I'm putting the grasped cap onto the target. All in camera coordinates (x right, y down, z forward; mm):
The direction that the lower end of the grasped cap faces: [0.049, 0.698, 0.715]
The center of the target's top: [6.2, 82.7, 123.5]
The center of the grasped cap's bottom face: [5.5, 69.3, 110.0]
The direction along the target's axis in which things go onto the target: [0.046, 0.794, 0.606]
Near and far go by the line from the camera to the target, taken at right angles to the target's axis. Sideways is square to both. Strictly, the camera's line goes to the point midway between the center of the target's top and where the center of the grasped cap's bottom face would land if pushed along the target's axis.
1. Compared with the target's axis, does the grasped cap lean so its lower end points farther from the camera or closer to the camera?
Farther
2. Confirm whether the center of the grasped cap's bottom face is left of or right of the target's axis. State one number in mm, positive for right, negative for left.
+0.1
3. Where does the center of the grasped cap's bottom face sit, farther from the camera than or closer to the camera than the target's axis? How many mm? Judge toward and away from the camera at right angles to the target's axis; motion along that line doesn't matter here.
2.6 mm closer
